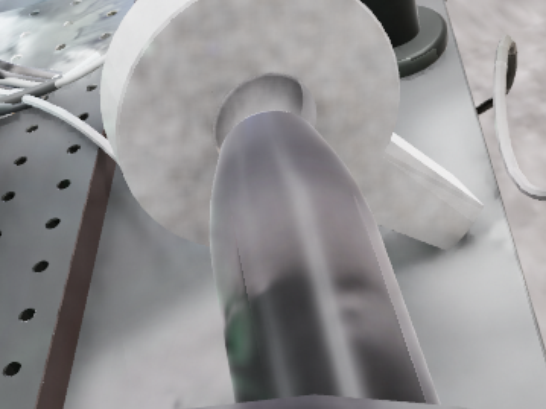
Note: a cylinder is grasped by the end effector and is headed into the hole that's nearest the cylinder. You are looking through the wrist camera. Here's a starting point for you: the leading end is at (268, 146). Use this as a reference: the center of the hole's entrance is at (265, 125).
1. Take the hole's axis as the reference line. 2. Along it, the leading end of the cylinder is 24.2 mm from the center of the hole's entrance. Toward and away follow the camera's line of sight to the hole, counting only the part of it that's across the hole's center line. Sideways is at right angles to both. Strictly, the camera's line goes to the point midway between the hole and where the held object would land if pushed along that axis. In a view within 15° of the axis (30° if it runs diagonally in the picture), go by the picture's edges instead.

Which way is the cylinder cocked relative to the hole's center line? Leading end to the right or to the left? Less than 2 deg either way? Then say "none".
right

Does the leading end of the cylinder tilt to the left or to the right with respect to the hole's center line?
right

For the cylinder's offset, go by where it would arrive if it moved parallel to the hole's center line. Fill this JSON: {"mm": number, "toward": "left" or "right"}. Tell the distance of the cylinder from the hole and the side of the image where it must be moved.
{"mm": 2.8, "toward": "right"}

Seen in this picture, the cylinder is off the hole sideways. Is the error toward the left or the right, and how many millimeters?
Toward the left, 2.8 mm

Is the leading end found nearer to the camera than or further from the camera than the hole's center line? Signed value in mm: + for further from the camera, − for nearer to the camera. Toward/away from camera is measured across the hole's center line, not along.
-9.8

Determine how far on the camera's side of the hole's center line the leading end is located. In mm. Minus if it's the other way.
9.8

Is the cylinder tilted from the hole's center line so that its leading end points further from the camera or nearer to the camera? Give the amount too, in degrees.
5 deg nearer

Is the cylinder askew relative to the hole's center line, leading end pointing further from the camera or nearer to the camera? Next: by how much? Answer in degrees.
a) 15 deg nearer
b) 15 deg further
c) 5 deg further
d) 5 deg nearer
d

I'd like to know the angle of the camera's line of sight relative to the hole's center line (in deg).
33

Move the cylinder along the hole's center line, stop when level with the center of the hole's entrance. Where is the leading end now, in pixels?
(239, 106)
